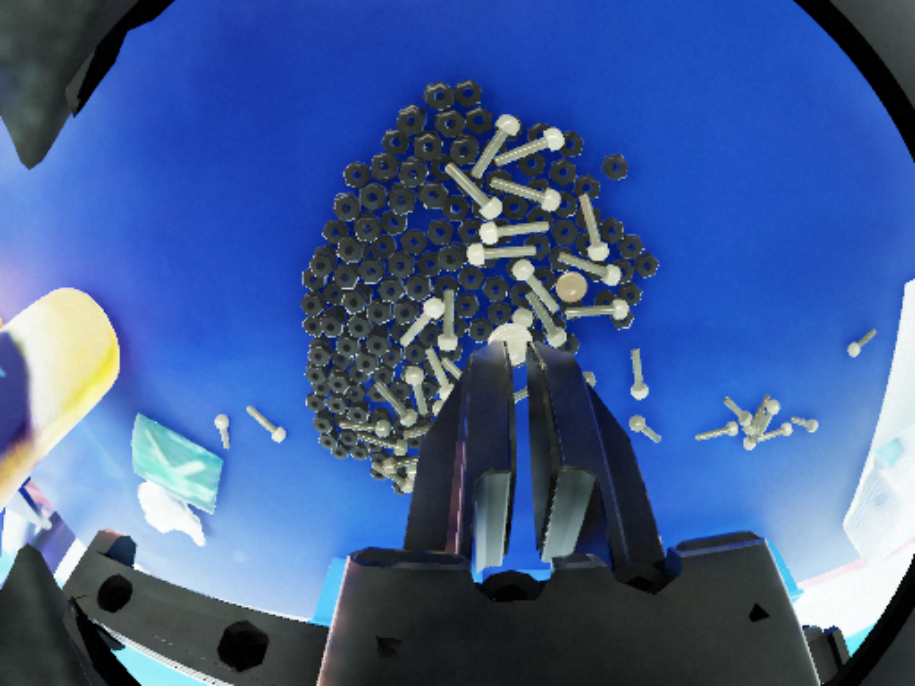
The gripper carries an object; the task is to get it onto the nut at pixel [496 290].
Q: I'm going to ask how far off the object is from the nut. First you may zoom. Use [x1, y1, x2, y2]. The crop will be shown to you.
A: [420, 240, 600, 420]
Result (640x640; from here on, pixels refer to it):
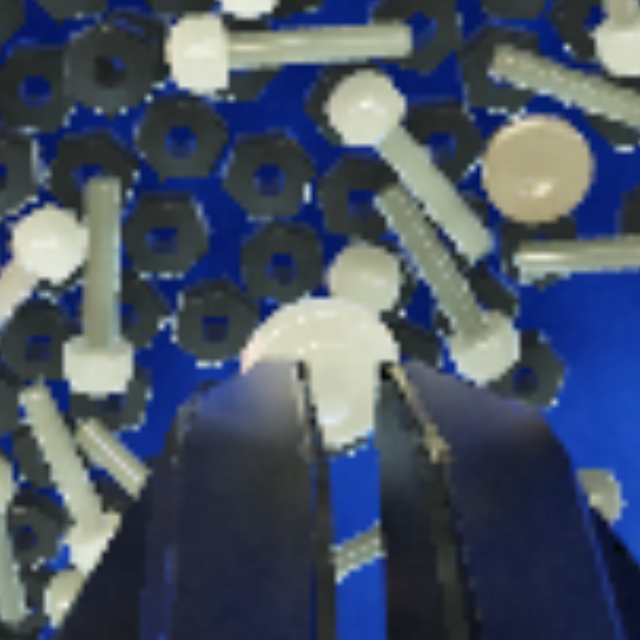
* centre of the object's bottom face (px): (321, 368)
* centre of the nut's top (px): (269, 180)
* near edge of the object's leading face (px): (312, 298)
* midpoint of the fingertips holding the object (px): (324, 404)
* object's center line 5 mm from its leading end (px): (325, 401)
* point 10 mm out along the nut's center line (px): (274, 224)
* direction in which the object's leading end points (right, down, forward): [0.05, -0.46, 0.89]
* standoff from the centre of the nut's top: 26.3 mm
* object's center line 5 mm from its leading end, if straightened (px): (326, 402)
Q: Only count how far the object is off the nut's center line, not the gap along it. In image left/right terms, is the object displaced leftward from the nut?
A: No
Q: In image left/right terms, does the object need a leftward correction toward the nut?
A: Yes
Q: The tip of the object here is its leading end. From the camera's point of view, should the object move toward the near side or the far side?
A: Toward the near side.
